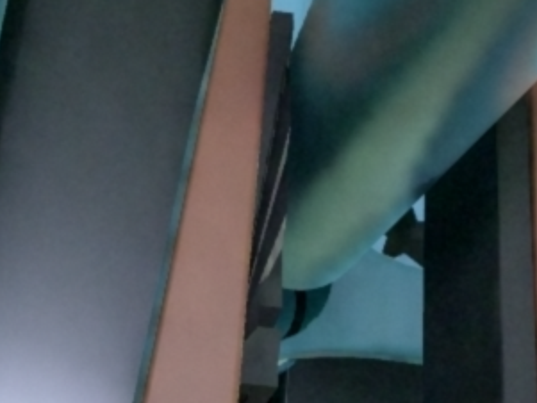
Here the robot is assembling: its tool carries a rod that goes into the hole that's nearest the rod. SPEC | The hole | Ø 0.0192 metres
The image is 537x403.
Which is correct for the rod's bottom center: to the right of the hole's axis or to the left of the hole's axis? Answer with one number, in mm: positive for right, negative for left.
2.2

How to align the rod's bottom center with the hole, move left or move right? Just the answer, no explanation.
Left

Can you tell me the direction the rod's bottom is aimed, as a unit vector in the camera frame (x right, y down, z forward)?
[-0.17, 0.42, 0.89]

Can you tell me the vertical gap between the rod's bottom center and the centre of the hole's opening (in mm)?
13.1

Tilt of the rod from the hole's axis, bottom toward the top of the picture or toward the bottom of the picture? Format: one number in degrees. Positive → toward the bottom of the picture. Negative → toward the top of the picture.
-1

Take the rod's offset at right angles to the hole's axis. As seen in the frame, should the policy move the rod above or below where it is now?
Below

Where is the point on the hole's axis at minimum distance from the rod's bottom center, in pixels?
x=278, y=241

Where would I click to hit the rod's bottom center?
x=295, y=222

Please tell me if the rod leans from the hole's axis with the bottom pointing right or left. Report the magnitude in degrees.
0°

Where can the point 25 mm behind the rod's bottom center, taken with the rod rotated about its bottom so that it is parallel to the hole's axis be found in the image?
x=337, y=157

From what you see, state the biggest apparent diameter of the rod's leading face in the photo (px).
140

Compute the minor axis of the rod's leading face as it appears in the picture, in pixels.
132

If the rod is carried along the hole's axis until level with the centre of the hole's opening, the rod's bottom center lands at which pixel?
x=277, y=250

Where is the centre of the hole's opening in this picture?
x=260, y=268

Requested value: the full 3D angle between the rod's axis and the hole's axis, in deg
1
